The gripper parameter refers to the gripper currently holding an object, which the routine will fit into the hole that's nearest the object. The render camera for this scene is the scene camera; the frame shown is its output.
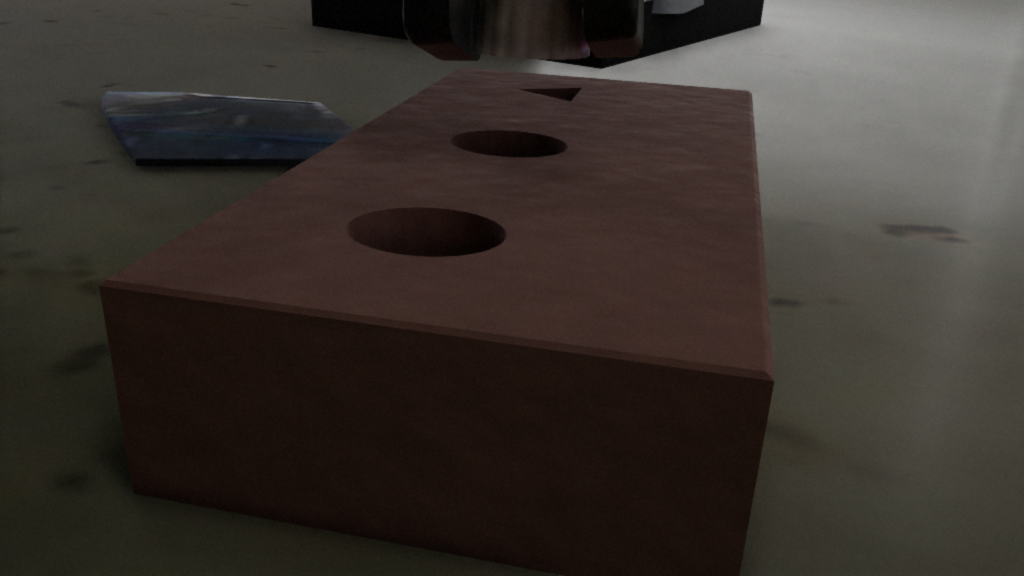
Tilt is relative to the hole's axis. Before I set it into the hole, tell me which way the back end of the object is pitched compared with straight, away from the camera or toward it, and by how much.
Away from the camera by 2°
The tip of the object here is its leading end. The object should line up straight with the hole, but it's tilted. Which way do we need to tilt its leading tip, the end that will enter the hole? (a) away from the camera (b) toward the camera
a
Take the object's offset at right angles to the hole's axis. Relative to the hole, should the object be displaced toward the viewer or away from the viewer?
Away from the viewer
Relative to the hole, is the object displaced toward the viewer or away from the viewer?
Toward the viewer
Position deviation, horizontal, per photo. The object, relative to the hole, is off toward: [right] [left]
Right
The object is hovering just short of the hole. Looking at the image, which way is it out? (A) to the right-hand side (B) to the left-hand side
A
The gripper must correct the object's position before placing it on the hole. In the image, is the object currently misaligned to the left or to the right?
To the right
